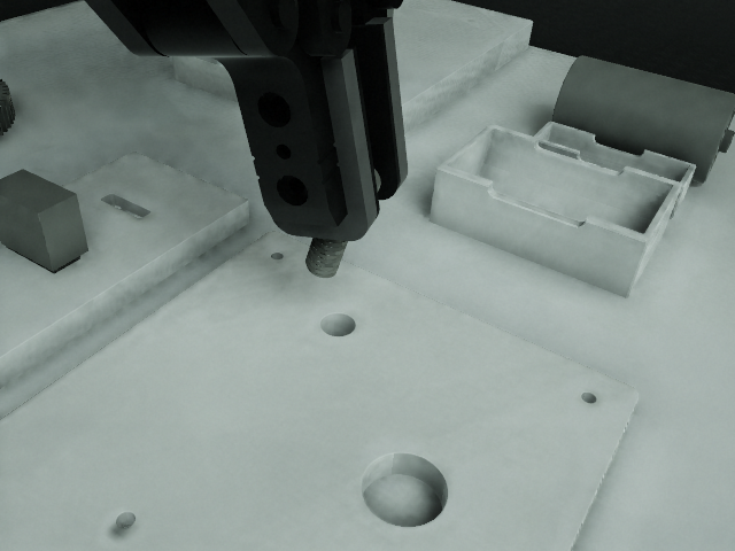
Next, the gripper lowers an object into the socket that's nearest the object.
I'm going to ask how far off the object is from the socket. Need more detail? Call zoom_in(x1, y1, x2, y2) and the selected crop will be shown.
zoom_in(250, 210, 430, 390)
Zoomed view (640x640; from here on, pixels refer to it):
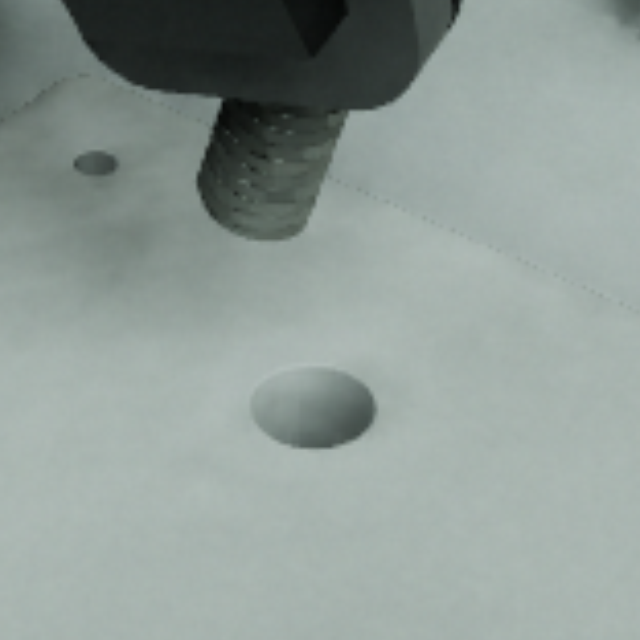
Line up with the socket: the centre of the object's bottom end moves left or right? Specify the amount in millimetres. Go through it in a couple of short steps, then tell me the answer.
Bottom at (252, 199), socket at (312, 405)
Gap along the axis ≈ 16.7 mm
Pushed straight in, it lands at (246, 389)
Its miss has a component of 66.4 px left
Scale that way ≈ 14.35 px/mm
Offset = 66.4 / 14.35 = 4.6 mm
=> 4.6 mm right
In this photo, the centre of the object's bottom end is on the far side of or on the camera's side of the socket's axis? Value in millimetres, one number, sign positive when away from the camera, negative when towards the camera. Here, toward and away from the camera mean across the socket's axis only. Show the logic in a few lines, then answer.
Bottom at (252, 199), socket at (312, 405)
Gap along the axis ≈ 16.7 mm
Pushed straight in, it lands at (246, 389)
Its miss has a component of 13.4 px away from the camera
Scale that way ≈ 9.43 px/mm
Offset = 13.4 / 9.43 = 1.4 mm
=> 1.4
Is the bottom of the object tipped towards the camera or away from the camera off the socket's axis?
Away
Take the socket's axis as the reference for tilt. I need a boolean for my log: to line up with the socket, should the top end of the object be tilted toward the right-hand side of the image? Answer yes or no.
no
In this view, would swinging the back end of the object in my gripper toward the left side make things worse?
No
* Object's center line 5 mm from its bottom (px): (271, 145)
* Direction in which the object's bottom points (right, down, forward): [-0.29, 0.69, 0.66]
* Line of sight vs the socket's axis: 49 degrees
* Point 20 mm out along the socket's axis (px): (324, 175)
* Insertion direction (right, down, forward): [-0.06, 0.79, 0.61]
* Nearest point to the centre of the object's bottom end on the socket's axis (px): (322, 215)
